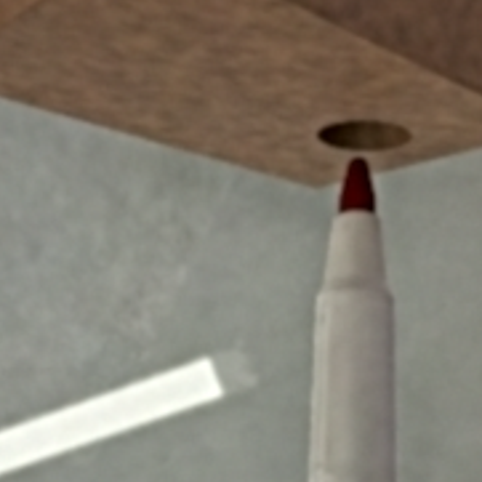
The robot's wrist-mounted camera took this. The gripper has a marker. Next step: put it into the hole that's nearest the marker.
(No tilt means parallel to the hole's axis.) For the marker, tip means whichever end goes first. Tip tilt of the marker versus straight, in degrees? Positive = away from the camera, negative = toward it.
+6°
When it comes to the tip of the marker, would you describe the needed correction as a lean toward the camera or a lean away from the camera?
Toward
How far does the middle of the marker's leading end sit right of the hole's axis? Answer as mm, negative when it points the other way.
-1
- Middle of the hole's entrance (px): [364, 136]
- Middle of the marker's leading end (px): [358, 158]
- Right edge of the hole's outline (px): [411, 137]
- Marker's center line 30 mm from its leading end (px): [354, 450]
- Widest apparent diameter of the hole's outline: 95 px
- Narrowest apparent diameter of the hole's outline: 31 px
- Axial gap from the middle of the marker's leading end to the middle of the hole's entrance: 2 mm
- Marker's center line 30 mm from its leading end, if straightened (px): [353, 451]
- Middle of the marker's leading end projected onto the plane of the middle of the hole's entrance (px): [358, 136]
